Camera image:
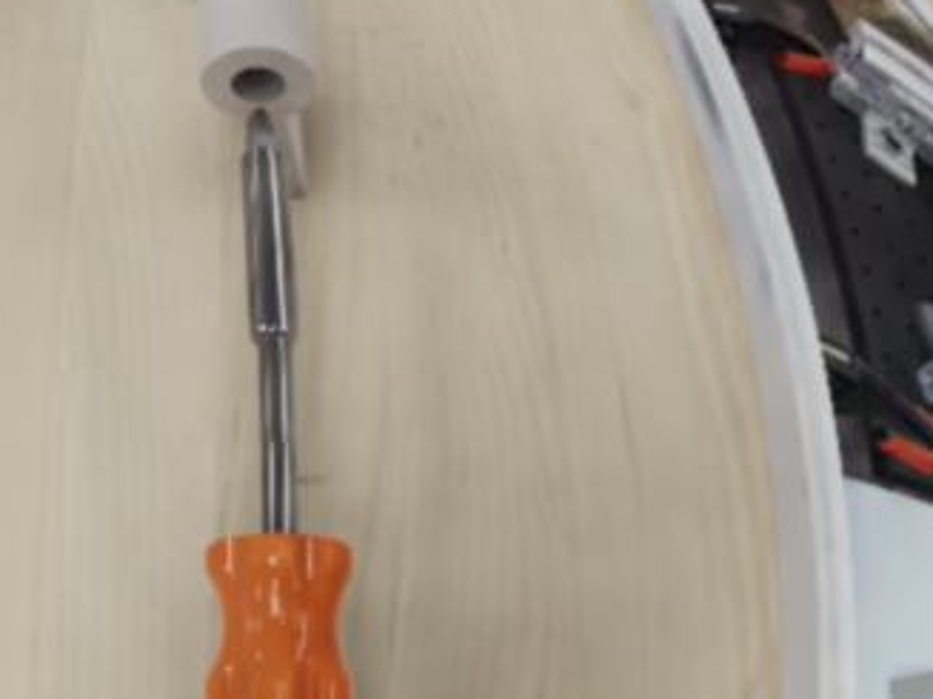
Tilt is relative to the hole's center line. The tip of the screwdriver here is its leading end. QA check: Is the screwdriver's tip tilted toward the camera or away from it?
The tip is tilted 4° toward the camera.
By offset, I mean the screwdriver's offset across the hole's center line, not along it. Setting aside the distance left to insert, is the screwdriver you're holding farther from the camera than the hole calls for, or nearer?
Farther
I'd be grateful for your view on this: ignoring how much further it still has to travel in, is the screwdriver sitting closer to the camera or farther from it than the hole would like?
farther
